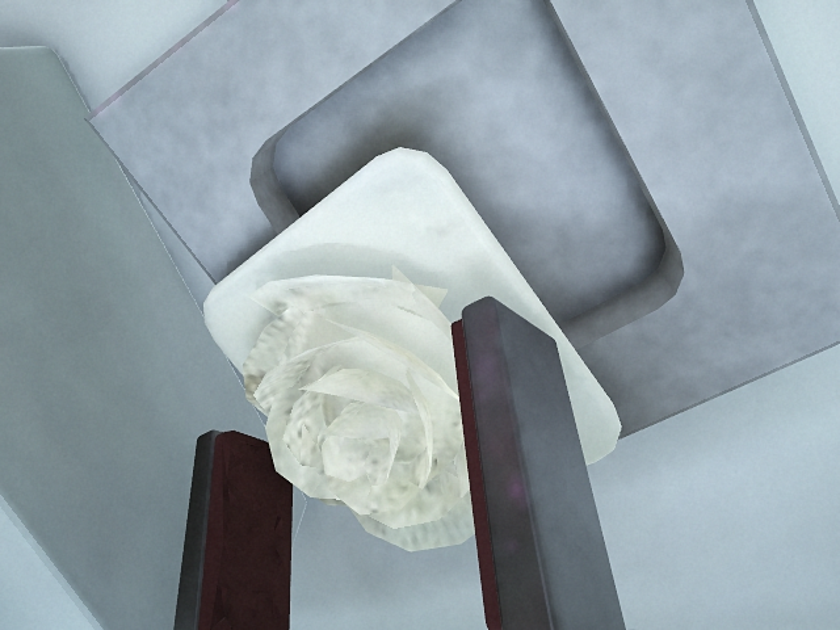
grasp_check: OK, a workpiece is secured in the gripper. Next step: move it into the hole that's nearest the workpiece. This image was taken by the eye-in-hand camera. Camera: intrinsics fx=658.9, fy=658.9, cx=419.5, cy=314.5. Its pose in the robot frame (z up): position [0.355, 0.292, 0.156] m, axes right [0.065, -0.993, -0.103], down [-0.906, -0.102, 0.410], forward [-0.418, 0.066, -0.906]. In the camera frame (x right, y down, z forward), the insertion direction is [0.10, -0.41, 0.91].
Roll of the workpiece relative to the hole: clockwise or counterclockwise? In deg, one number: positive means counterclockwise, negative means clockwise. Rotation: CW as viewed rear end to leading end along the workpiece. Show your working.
Across its leading end, its midline runs from (285, 226) to (494, 488)
Matched to the hole, that would run from (295, 220) to (484, 491)
So it's rolled about 4° counterclockwise
Final answer: 4
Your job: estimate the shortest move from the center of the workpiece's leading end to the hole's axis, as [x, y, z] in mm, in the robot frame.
[22.9, -8.9, 0.0]
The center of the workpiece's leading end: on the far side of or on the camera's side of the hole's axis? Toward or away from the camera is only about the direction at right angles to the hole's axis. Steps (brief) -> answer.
Leading end at (396, 365), hole at (458, 229)
Gap along the axis ≈ 13.7 mm
Pushed straight in, it lands at (405, 333)
Its miss has a component of 113.2 px away from the camera
Scale that way ≈ 4.73 px/mm
Offset = 113.2 / 4.73 = 23.9 mm
Final answer: Far side
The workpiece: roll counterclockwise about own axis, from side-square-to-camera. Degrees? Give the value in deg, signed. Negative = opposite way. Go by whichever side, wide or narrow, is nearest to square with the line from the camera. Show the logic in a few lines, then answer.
Across its leading end, its midline runs from (285, 226) to (494, 488)
Square to the camera, that would run from (249, 274) to (543, 457)
So it's rolled about 25° clockwise
Final answer: -25
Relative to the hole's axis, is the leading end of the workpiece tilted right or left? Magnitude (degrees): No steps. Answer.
11° right
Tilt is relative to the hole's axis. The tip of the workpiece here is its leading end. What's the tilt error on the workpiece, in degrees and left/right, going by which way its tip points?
11° right
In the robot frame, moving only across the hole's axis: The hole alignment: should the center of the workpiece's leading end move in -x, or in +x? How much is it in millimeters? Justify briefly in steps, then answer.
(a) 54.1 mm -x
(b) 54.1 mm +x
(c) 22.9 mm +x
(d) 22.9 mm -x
Move right ≈ 5.5 mm, along [-0.14, -0.99, 0.00]
Move away from the camera ≈ -23.9 mm, along [-0.99, 0.14, 0.00]
x: 5.5 × -0.14 + -23.9 × -0.99 = 22.9 mm
Final answer: c
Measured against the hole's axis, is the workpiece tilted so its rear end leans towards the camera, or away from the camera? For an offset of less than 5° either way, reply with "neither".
Away
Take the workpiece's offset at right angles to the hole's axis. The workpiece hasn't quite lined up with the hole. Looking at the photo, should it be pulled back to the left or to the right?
It should be pulled back to the right.
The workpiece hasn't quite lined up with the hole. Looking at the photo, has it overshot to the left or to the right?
It has overshot to the left.
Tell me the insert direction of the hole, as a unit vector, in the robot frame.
[0.00, 0.00, -1.00]
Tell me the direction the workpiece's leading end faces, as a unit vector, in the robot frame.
[0.11, -0.20, -0.97]
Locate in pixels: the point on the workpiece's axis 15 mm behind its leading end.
(365, 414)
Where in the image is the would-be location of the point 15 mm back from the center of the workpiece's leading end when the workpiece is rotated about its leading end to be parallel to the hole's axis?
(383, 409)
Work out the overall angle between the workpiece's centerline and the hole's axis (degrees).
13
